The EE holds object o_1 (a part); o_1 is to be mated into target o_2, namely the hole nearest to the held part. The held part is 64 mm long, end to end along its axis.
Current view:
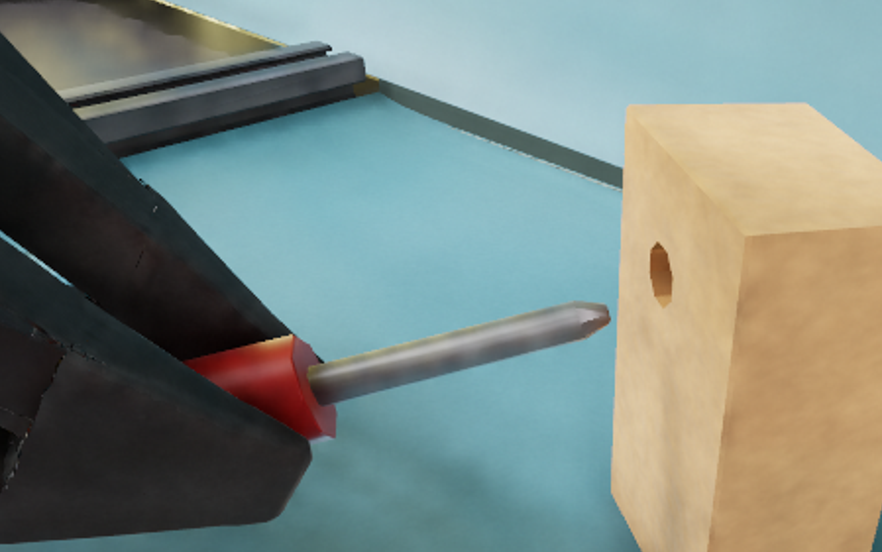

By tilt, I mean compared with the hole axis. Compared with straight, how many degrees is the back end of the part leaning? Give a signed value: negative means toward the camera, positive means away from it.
+15.3°

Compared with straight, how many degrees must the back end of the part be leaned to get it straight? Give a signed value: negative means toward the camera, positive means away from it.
-15.3°

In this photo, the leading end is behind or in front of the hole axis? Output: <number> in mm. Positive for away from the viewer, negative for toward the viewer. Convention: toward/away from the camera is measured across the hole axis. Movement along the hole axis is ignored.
2.3

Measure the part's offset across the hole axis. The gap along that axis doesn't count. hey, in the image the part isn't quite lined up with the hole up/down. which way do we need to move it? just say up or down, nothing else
up

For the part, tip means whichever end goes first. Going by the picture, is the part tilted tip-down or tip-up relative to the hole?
tip-up
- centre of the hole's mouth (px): (660, 275)
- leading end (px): (609, 312)
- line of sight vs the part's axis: 88.9 degrees
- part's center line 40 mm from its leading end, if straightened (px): (274, 348)
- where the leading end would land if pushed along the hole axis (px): (659, 307)
